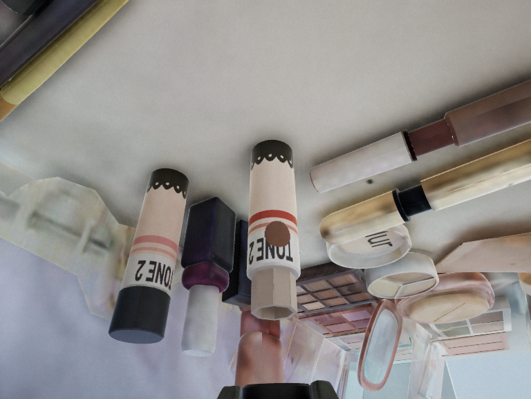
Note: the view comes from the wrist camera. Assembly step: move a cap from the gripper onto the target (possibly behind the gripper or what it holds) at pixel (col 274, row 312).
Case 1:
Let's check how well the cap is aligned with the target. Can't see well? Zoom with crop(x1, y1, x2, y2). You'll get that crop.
crop(200, 239, 360, 399)
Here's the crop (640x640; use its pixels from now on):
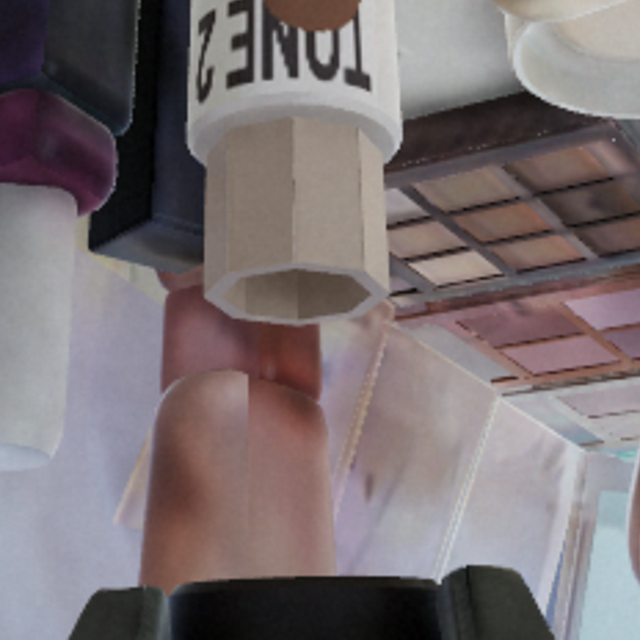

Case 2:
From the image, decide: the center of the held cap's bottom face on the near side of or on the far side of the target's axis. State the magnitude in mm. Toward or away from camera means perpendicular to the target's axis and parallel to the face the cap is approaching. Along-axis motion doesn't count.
Near side, 3.1 mm

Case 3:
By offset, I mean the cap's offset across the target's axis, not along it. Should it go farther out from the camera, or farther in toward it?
Farther out from the camera, 3.1 mm.

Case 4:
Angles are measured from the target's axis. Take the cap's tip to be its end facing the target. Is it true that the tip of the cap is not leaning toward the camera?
No

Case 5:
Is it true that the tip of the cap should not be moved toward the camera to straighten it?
Yes
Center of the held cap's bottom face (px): (305, 583)
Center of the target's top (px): (296, 295)
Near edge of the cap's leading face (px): (306, 575)
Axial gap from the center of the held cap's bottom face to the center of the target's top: 21.6 mm
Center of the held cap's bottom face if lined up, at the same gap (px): (300, 591)
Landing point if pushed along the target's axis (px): (301, 282)
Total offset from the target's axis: 3.2 mm
